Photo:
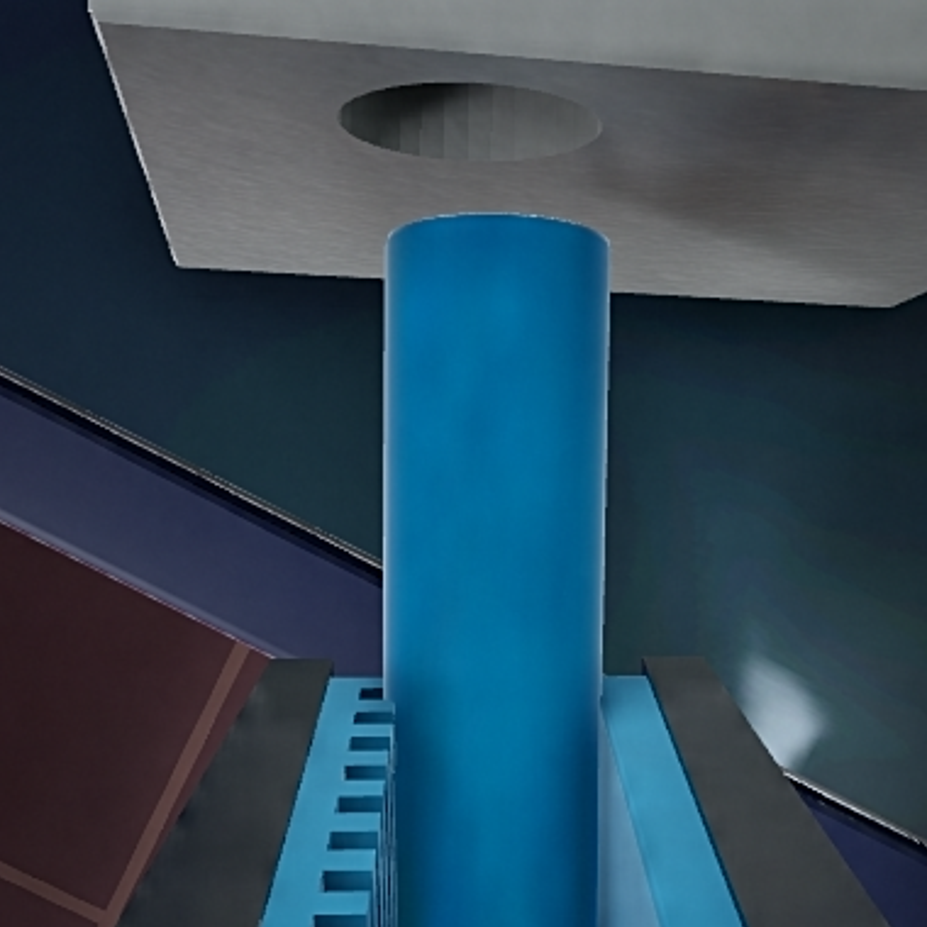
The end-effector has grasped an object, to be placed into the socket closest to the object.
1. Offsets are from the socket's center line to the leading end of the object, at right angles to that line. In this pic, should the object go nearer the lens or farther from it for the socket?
Farther
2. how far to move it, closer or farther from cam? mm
farther, 3.1 mm
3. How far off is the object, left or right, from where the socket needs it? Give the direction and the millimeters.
1.6 mm right
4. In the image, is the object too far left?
No
